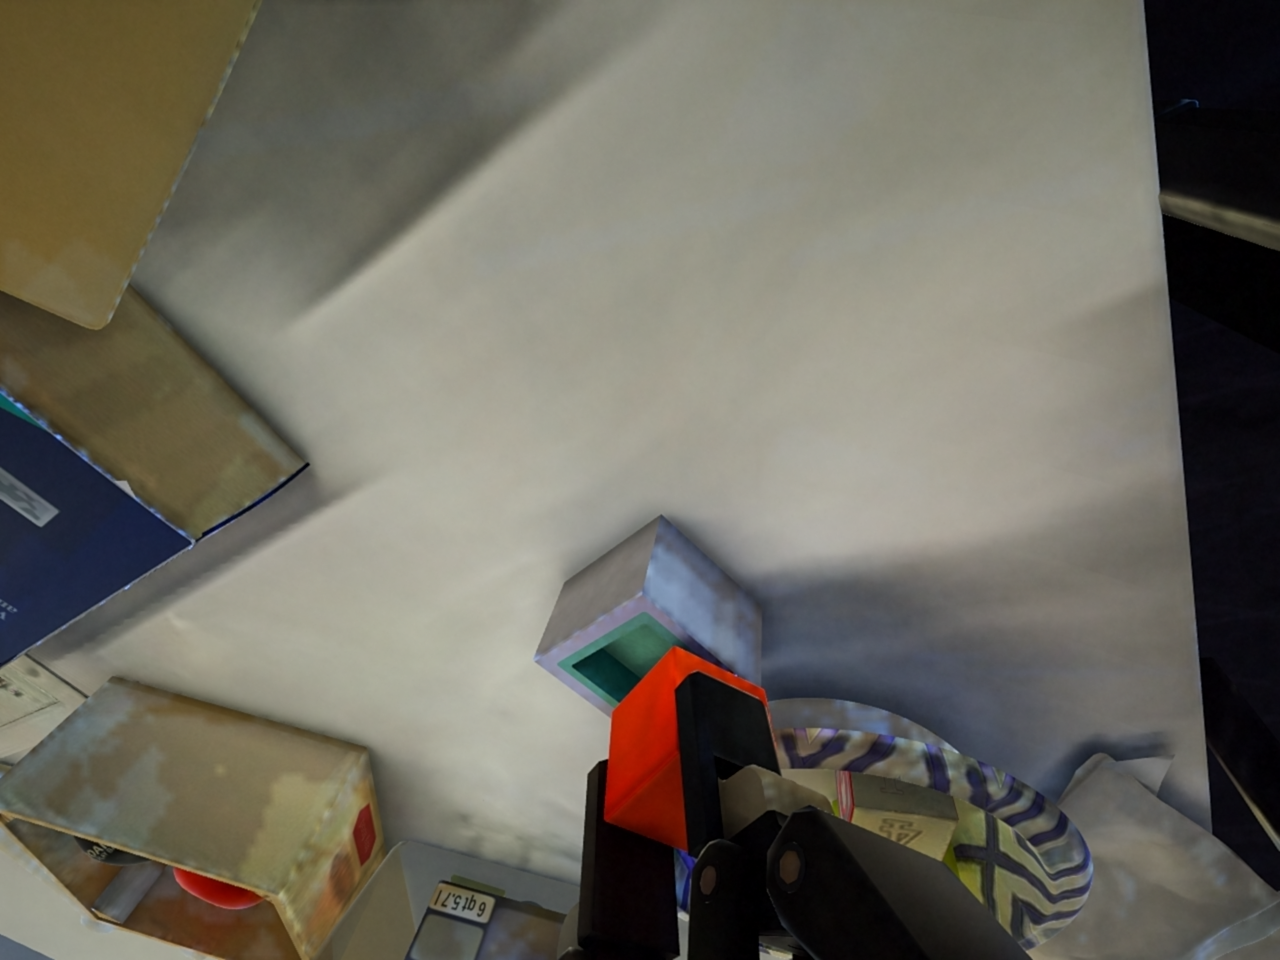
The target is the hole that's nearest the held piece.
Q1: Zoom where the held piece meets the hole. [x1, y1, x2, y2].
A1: [460, 480, 880, 900]
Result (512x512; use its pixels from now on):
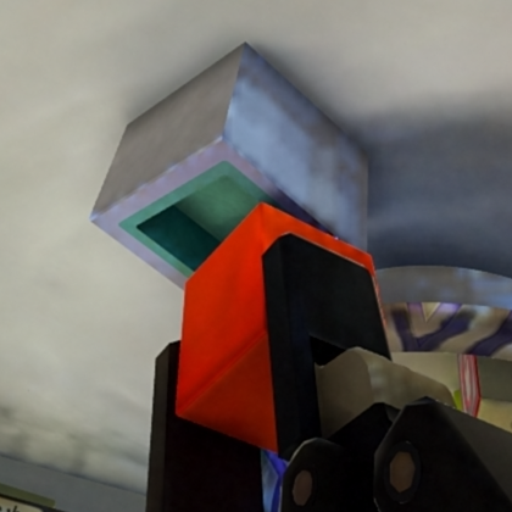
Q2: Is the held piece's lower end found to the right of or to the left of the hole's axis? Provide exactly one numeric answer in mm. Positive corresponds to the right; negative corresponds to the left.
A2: 12.3
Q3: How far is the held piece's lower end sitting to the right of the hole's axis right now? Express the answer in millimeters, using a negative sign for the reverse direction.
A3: 12.3
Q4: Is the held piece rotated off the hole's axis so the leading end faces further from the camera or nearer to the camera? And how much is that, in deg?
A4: Further, 5°
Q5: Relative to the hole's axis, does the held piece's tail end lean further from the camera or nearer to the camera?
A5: Nearer
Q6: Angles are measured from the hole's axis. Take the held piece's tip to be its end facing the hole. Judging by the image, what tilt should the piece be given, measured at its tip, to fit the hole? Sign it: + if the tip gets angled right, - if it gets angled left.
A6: 9°
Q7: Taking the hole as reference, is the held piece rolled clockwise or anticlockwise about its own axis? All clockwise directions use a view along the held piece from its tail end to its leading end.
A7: Anticlockwise
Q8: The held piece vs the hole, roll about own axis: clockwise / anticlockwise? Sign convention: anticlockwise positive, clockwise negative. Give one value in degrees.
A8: 12
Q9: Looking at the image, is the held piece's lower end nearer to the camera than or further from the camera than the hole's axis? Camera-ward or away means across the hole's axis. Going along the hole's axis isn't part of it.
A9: Nearer
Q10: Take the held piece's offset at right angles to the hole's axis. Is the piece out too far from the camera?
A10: No
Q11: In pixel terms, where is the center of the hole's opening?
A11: (225, 239)
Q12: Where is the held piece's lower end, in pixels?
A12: (276, 268)
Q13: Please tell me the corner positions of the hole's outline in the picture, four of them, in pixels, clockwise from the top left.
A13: (134, 226), (225, 173), (320, 251), (225, 295)
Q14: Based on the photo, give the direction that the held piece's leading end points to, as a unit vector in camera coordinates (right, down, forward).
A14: [0.01, -0.49, 0.87]
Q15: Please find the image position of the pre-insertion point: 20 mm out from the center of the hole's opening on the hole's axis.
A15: (208, 318)
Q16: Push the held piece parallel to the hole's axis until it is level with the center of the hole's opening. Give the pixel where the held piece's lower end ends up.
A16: (279, 244)
